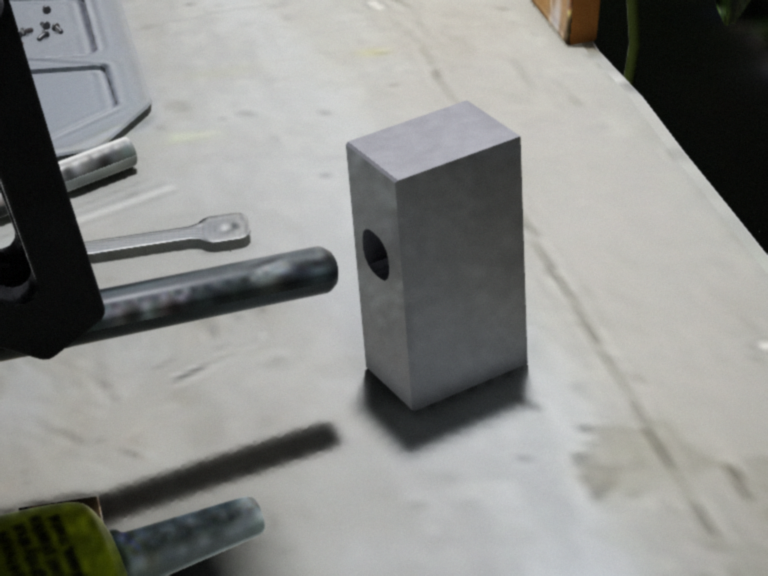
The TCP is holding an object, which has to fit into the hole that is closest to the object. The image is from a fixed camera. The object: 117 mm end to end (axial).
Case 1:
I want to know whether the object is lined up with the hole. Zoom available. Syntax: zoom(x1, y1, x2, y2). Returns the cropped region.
zoom(110, 120, 390, 400)
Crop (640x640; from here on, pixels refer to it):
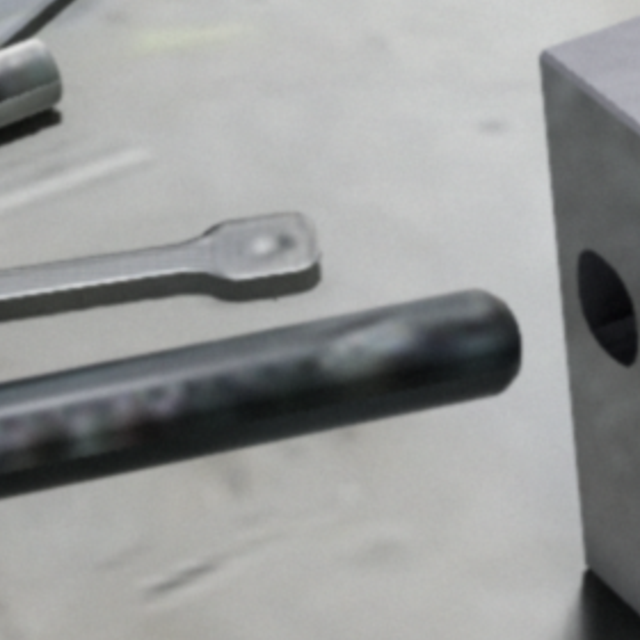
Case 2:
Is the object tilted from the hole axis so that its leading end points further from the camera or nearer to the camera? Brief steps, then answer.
If it were straight, the object would be seen about 68° from end-on
It's seen about 72° from end-on
Its tail end leans 72 - 68 = 4° further from the camera, so its leading end points nearer to the camera
=> Nearer
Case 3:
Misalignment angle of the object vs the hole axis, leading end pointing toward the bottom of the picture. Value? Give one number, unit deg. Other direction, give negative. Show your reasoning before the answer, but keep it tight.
Leading end at (510, 336)
30 mm back along its center line: (171, 405)
If it were straight, that would be at (193, 456)
The difference has a component of 55.0 px toward the top of the picture
At about 12.16 px/mm, that's 55.0 / 12.16 = 4.5 mm
Its tail end leans asin(4.5 / 30) = 9° that way, so its leading end points toward the bottom of the picture
=> 9
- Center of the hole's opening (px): (607, 308)
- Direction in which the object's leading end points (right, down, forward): [0.92, -0.19, 0.34]
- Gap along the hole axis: 9.5 mm
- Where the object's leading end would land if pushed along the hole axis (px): (606, 300)
